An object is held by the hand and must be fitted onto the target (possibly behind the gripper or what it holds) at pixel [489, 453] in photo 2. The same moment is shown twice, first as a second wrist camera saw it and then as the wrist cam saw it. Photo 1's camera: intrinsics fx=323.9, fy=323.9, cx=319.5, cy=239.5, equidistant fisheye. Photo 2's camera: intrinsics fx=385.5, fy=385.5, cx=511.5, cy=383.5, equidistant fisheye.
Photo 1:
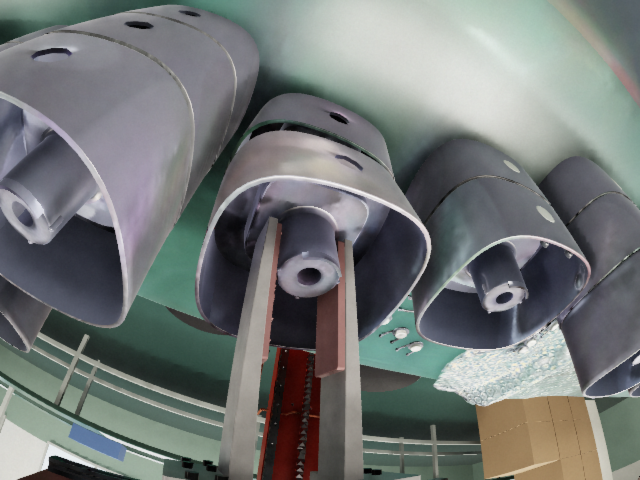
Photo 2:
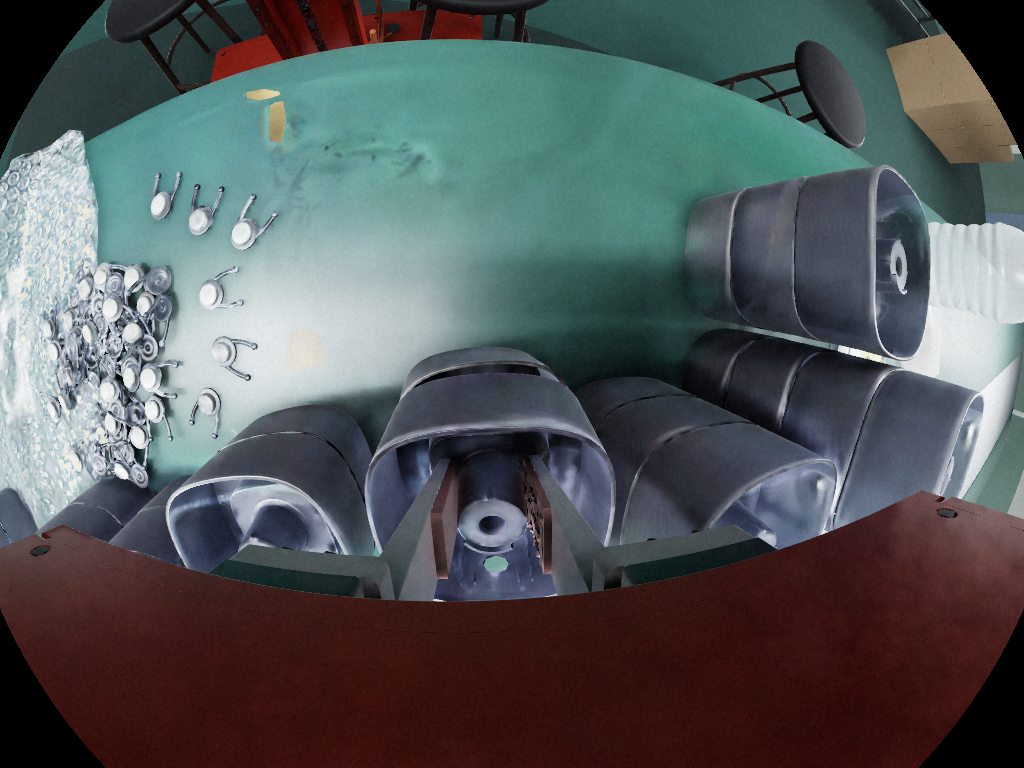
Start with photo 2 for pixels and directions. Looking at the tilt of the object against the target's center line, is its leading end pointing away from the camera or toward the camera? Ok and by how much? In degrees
toward, 6°

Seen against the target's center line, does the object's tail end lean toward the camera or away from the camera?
away

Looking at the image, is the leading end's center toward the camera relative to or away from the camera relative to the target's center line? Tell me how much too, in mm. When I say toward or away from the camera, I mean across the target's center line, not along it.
toward, 0.5 mm

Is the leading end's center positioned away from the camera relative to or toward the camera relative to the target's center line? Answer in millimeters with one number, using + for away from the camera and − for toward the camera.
-0.5

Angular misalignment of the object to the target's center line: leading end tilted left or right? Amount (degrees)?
right, 10°

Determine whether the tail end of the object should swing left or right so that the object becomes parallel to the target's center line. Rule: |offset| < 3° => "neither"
right
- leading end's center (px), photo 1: (301, 219)
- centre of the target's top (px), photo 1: (301, 205)
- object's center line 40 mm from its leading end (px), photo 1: (309, 281)
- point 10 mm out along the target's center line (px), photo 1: (299, 218)
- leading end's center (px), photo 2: (489, 463)
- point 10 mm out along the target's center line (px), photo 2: (493, 463)
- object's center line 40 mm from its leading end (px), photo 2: (492, 530)
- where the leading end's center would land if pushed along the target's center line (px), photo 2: (486, 453)
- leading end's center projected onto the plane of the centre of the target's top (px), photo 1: (304, 207)

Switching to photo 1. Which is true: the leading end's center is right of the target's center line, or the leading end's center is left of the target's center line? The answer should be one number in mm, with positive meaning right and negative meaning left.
1.4

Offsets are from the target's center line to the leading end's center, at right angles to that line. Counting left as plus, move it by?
1.4 mm
